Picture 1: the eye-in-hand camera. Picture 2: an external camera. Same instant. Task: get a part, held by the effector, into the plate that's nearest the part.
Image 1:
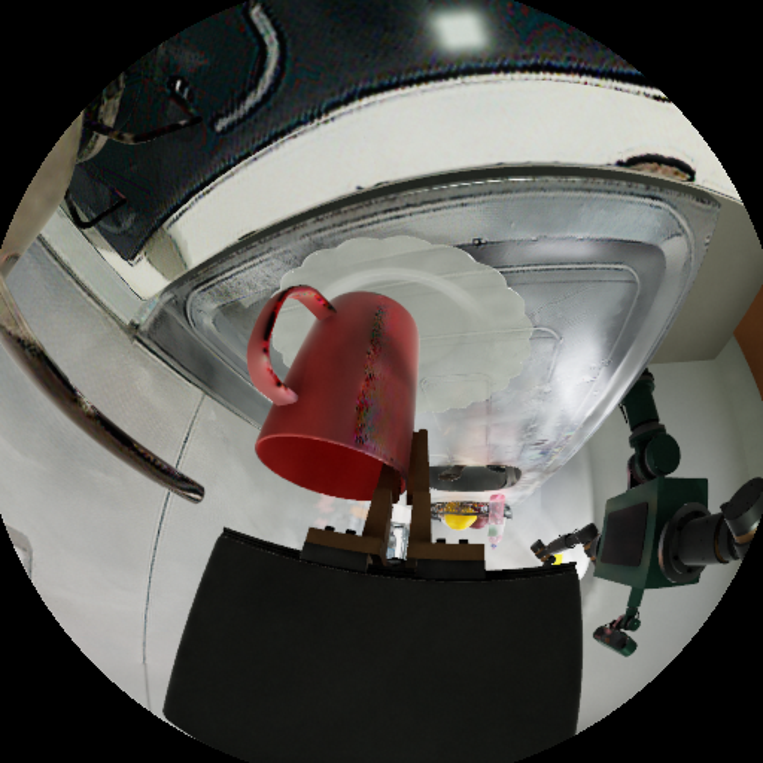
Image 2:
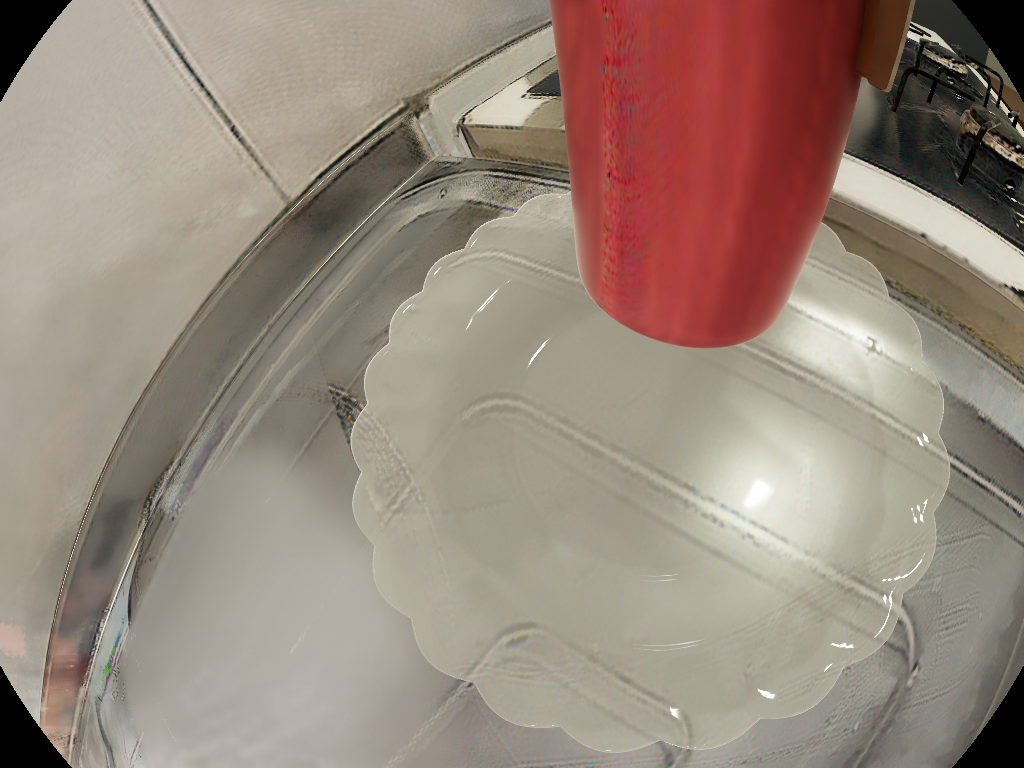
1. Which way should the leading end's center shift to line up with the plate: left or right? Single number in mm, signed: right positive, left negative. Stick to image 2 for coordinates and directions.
-4.8
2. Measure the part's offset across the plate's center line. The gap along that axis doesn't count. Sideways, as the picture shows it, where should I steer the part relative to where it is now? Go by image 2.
Further left
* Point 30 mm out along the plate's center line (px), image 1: (393, 388)
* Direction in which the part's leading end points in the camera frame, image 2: [0.15, 0.58, 0.80]
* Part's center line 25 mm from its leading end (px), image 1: (360, 357)
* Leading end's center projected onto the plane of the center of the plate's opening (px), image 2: (681, 283)
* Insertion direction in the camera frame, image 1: [0.12, -0.85, 0.51]
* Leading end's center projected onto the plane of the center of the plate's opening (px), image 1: (368, 325)
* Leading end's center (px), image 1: (367, 333)
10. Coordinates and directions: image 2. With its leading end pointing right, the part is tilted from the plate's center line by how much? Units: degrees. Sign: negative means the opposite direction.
-5
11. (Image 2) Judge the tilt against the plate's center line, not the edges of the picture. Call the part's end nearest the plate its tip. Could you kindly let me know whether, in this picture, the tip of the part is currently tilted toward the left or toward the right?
The tip is tilted toward the left.
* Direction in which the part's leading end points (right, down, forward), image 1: [0.15, -0.74, 0.65]
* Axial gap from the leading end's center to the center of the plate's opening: 7.4 mm
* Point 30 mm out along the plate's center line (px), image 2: (662, 325)
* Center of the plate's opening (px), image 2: (658, 381)
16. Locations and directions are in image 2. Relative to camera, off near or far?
Far
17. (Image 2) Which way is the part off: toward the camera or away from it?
Away from the camera, 40.6 mm.
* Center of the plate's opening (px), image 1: (396, 356)
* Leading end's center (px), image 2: (682, 269)
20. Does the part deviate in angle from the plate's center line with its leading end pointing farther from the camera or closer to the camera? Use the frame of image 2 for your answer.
Closer
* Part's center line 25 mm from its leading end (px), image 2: (692, 207)
